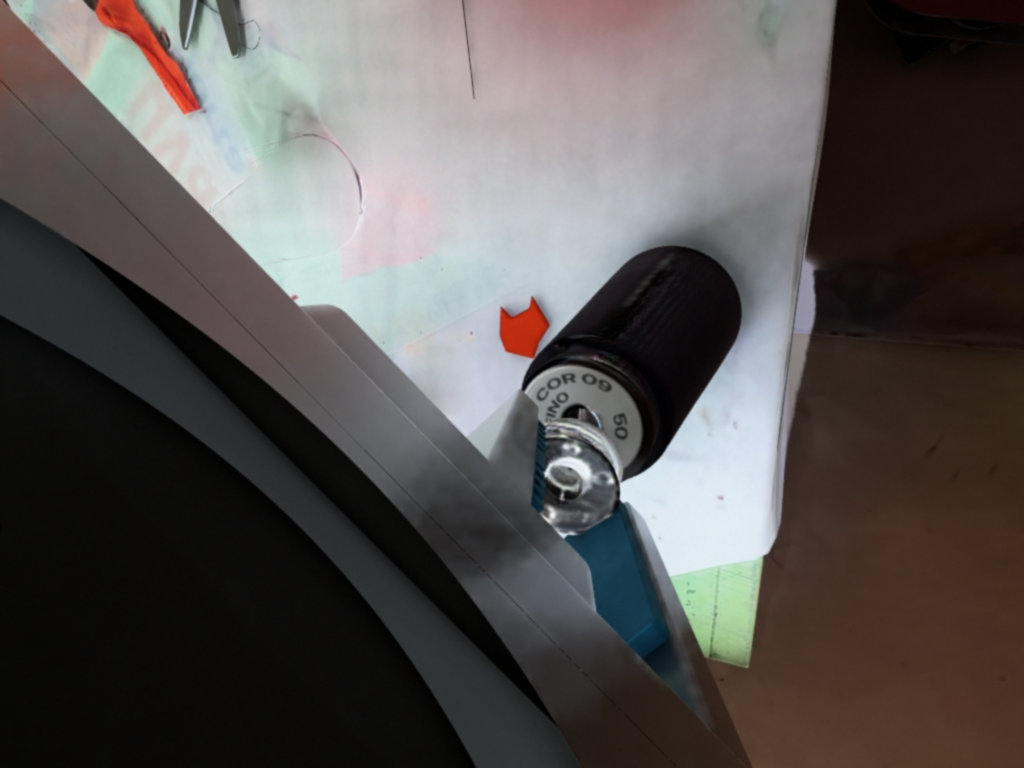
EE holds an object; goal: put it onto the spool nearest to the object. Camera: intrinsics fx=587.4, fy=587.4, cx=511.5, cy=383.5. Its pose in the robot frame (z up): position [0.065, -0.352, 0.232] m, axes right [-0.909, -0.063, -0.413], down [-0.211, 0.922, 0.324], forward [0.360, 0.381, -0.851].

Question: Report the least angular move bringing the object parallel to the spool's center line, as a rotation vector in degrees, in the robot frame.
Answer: [2, 8, 0]
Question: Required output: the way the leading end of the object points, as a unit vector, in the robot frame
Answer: [0.14, -0.03, -0.99]
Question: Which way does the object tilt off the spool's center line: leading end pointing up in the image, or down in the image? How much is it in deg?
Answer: up, 2.2°
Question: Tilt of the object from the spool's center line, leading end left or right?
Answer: left
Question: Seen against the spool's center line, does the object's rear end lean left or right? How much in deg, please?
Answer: right, 8.0°
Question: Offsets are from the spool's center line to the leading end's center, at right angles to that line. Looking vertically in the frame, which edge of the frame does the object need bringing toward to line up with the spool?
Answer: The top edge
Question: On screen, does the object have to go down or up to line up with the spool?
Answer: Up
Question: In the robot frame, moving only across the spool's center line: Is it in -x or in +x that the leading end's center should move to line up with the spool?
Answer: +x
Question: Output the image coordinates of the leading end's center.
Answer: (572, 462)
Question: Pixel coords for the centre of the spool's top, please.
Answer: (581, 425)
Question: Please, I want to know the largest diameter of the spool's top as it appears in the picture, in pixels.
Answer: 143 px
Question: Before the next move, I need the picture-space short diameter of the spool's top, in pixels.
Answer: 123 px
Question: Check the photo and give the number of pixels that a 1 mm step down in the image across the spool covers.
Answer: 4.1
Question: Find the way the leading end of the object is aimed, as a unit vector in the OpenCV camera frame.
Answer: [0.28, -0.38, 0.88]
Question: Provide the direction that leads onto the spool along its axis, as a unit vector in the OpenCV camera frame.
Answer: [0.41, -0.32, 0.85]
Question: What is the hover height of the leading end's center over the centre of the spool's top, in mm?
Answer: 11.5 mm
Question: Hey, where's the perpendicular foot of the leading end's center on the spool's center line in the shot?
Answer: (564, 446)
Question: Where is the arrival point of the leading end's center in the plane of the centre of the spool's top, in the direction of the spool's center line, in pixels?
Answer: (588, 440)
